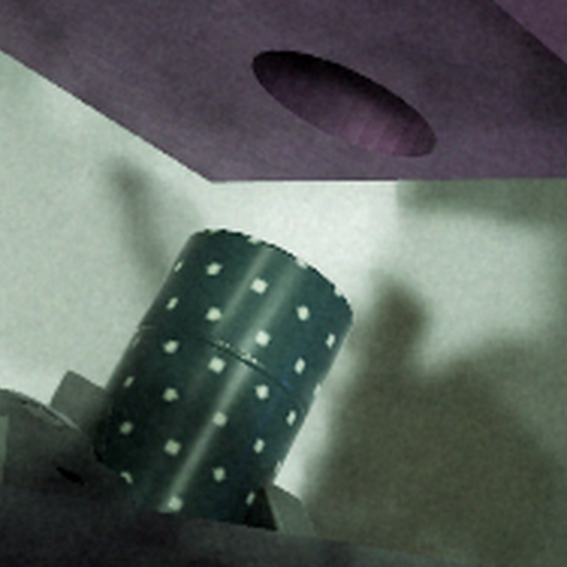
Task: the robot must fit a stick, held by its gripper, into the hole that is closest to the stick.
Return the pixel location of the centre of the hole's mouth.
(343, 106)
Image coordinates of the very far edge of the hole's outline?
(330, 134)
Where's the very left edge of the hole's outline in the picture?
(251, 62)
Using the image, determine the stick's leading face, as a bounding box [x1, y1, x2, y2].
[186, 226, 355, 331]
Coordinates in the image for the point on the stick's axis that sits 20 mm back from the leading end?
(206, 405)
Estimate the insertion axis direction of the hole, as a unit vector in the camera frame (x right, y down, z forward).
[0.42, -0.90, 0.07]
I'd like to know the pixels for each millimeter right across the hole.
7.4
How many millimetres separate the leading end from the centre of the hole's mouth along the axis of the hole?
24.9 mm
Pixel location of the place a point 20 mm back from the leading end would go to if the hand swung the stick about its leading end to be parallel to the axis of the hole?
(209, 412)
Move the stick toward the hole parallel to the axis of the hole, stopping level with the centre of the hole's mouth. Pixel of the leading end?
(345, 121)
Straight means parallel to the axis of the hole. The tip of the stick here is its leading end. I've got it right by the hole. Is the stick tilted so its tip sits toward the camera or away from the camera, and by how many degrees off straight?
Tip away from the camera, 11°
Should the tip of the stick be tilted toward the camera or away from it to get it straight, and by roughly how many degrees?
Toward the camera, 11°
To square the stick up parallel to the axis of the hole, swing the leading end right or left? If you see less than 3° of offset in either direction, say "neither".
neither
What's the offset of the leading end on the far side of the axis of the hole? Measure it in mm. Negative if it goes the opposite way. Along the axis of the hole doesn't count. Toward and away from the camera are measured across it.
5.4
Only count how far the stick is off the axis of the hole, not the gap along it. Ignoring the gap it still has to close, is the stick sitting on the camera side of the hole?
No
